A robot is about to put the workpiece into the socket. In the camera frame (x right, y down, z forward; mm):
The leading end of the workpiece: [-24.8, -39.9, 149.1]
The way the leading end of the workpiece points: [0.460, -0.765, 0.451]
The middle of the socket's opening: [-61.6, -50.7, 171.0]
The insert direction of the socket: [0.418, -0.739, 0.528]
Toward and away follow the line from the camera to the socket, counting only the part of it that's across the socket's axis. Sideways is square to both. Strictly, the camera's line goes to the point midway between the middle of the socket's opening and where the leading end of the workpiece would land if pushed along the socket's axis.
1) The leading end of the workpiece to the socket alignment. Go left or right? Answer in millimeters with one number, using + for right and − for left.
-23.8

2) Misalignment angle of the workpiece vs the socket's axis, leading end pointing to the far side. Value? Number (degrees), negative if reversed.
-5.1

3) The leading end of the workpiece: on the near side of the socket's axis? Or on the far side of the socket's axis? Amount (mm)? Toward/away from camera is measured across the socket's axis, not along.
36.9 mm to the near side
